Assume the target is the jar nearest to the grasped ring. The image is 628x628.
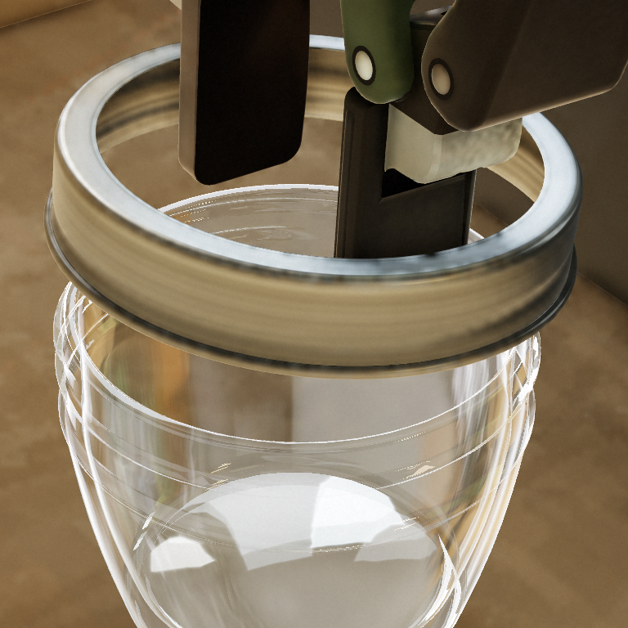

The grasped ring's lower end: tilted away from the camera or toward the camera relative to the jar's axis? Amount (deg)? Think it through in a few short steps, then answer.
If it were straight, the grasped ring would be seen about 57° from end-on
It's seen about 61° from end-on
Its tail end leans 61 - 57 = 4° away from the camera, so its lower end points toward the camera
Answer: 4 degrees toward
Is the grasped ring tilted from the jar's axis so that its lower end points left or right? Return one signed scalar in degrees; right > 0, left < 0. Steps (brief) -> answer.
Lower end at x=311, y=235
10 mm back along its center line: x=317, y=182
If it were straight, that would be at x=312, y=183
The difference has a component of 5.0 px right
At about 6.14 px/mm, that's 5.0 / 6.14 = 0.8 mm
Its tail end leans asin(0.8 / 10) = 5° that way, so its lower end points left
Answer: -5
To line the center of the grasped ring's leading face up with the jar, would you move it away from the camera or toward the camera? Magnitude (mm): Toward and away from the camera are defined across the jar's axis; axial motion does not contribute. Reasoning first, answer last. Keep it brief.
Lower end at x=311, y=235, jar at x=298, y=305
Gap along the axis ≈ 21.4 mm
Pushed straight on, it lands at x=309, y=341
Its miss has a component of 35.4 px toward the camera
Scale that way ≈ 3.29 px/mm
Offset = 35.4 / 3.29 = 10.8 mm
Answer: 10.8 mm away
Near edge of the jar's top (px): x=295, y=451
